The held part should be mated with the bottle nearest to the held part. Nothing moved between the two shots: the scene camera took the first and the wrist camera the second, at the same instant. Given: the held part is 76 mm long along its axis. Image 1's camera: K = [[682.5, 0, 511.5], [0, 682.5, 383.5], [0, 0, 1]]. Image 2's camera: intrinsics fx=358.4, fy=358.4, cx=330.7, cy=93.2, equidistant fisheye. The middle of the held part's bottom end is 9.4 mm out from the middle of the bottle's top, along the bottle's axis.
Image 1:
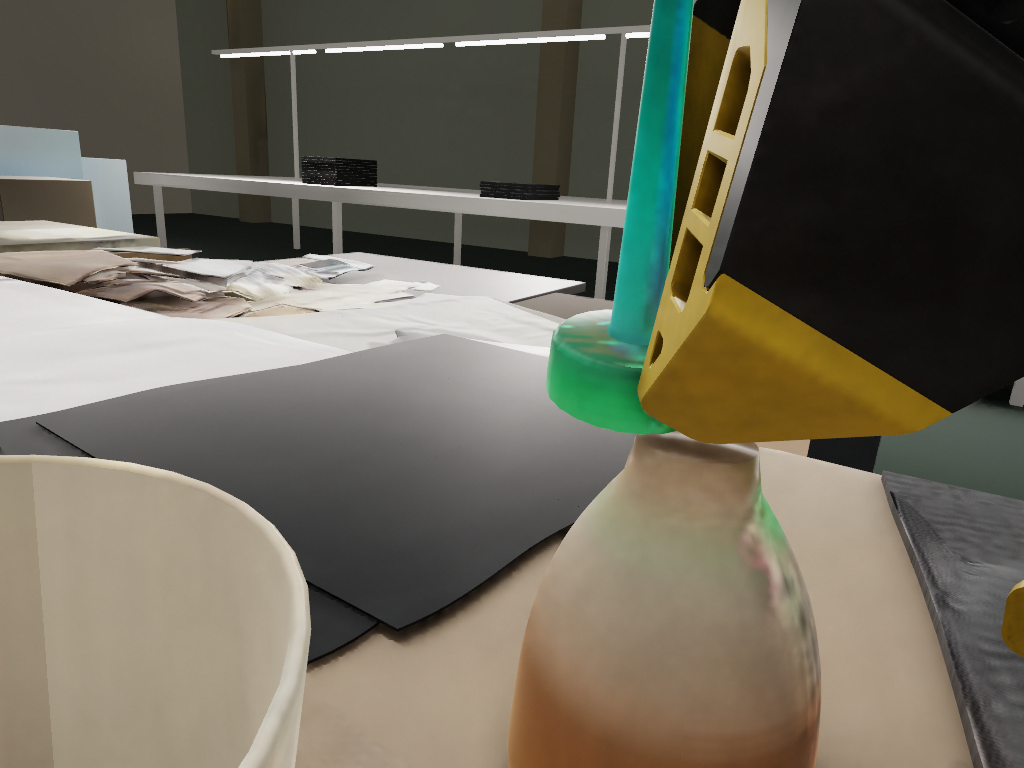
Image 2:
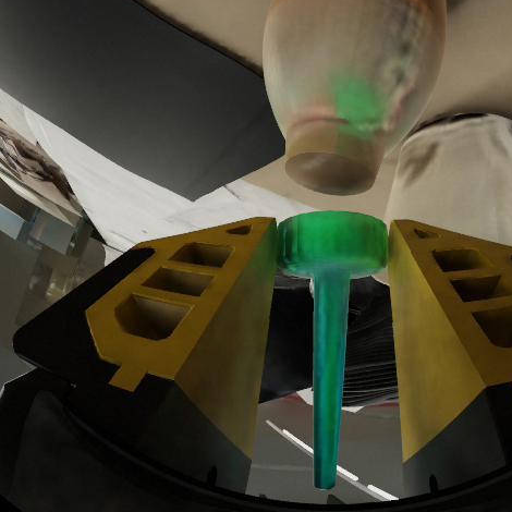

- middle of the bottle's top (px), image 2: [329, 176]
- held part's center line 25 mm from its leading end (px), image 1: [645, 271]
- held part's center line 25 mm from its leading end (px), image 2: [332, 314]
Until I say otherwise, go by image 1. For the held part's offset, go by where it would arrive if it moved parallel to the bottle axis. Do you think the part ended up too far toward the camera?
Yes
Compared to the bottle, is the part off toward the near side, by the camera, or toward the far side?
Toward the near side, 5.6 mm.
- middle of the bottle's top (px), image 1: [696, 440]
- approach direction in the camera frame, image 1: [-0.05, 0.96, 0.29]
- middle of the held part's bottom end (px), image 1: [626, 395]
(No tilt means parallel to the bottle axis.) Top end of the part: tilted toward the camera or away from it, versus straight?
Toward
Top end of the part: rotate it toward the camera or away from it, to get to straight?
Away
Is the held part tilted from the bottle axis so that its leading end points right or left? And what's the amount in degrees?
2.5 deg left
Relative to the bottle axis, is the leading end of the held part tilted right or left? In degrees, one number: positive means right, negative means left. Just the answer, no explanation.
-2.5
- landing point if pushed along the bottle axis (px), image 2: [337, 200]
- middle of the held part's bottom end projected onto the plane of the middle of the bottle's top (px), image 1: [622, 440]
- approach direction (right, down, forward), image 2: [0.17, -0.75, 0.64]
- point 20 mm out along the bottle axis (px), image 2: [314, 248]
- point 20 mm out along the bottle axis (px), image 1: [710, 344]
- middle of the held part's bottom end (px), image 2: [332, 229]
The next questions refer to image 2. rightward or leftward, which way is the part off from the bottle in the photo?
rightward
